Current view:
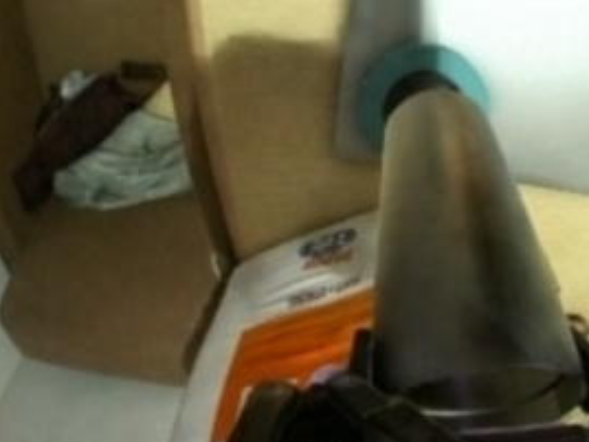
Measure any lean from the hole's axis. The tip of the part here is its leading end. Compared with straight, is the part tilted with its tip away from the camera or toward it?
It's tilted with its tip toward the camera.

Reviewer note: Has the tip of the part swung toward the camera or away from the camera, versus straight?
The tip has swung 9° toward the camera.

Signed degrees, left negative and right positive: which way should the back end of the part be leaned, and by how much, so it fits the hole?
+3°

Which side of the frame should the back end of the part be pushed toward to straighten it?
Right

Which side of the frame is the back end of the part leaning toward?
Left

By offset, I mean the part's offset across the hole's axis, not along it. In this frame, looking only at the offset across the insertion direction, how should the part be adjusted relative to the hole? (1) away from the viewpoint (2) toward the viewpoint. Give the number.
1

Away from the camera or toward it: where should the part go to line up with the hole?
Away from it

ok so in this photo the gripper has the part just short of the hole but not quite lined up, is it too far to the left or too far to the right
too far to the right

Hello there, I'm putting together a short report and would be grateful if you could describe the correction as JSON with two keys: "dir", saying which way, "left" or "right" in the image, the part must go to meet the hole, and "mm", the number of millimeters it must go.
{"dir": "left", "mm": 5}

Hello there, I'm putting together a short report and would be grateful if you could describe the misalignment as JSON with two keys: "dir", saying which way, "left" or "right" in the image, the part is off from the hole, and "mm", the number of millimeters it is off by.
{"dir": "right", "mm": 5}
